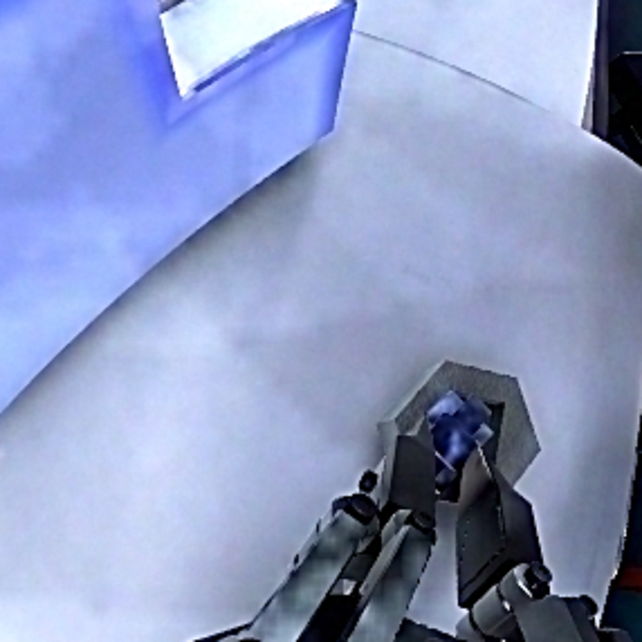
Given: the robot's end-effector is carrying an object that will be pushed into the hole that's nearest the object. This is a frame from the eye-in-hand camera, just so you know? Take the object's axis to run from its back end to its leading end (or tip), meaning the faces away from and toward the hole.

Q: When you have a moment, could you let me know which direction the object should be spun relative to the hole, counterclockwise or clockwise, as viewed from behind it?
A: Counterclockwise
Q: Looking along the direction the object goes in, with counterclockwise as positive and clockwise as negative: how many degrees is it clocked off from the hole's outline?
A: -33°
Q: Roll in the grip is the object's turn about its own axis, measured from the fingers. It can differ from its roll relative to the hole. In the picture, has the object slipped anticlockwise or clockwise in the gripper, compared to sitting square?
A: clockwise
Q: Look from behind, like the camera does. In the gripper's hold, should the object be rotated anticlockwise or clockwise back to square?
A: It should be rotated anticlockwise by 17 degrees.
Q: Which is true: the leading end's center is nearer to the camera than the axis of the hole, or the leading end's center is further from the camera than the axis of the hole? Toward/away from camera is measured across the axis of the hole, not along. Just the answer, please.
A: Nearer
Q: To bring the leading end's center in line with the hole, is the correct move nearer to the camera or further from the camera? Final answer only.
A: Further
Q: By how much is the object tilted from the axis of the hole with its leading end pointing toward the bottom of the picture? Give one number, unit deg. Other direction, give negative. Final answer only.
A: 0
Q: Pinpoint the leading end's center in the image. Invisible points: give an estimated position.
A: (437, 442)
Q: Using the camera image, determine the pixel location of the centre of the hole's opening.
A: (471, 435)
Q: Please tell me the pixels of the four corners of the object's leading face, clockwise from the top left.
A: (443, 393), (482, 434), (431, 492), (389, 451)
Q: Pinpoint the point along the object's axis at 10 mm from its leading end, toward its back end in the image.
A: (448, 441)
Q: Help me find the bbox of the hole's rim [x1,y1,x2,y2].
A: [436, 389, 505, 480]
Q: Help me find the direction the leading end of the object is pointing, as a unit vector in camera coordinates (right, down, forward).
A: [-0.32, 0.20, 0.93]
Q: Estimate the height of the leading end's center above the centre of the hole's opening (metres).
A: 0.0004 m
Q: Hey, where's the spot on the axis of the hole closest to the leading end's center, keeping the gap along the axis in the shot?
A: (472, 435)
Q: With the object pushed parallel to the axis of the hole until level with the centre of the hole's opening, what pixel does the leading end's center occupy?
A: (436, 442)
